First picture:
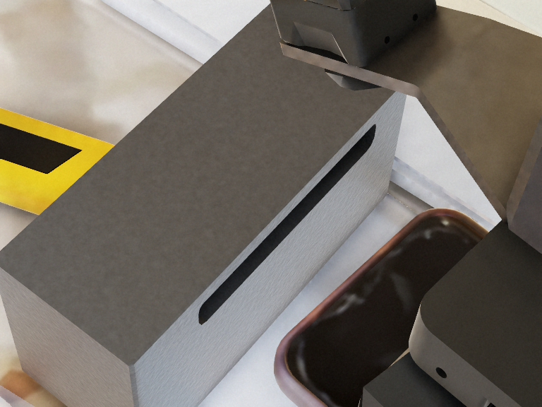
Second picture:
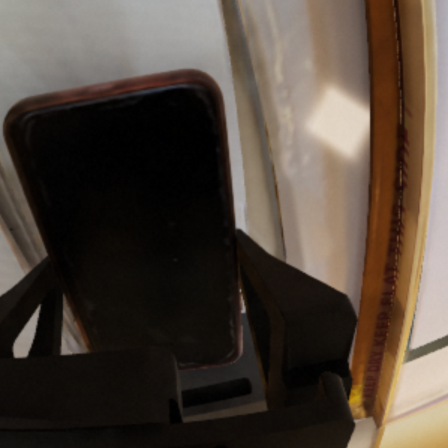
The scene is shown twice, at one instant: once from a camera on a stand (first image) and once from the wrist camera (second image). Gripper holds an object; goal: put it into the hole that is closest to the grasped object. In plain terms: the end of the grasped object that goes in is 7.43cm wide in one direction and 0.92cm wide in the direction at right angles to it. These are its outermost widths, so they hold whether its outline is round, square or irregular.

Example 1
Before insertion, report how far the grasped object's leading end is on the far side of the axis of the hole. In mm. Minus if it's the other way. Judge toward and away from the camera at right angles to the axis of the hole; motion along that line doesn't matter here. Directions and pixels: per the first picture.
8

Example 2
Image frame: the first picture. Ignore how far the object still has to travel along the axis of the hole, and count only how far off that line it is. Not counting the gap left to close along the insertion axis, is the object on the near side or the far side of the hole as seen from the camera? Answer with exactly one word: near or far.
far

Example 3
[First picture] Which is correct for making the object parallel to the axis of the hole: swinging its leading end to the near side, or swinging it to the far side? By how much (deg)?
near side, 1.8°

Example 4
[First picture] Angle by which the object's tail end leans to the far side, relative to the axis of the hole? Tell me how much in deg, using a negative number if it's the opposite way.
-1.8

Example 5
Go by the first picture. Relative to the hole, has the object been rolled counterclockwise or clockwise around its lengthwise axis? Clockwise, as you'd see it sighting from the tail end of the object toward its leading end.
clockwise

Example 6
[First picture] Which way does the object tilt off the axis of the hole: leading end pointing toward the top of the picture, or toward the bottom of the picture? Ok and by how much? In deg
up, 4.2°

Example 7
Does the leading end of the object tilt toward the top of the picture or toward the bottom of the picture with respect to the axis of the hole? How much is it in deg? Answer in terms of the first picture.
up, 4.2°

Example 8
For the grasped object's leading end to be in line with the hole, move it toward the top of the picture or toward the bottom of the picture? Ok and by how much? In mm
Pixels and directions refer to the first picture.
up, 4 mm
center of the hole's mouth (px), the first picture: (291, 221)
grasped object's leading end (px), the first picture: (350, 278)
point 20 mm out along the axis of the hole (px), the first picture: (351, 262)
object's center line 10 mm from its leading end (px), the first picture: (379, 301)
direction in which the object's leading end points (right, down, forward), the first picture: [-0.73, -0.59, 0.35]
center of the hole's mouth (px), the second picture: (180, 399)
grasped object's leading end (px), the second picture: (170, 366)
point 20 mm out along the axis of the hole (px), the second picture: (172, 380)
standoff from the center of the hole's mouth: 20 mm
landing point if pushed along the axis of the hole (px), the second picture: (178, 386)
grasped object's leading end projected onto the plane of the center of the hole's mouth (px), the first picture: (290, 237)
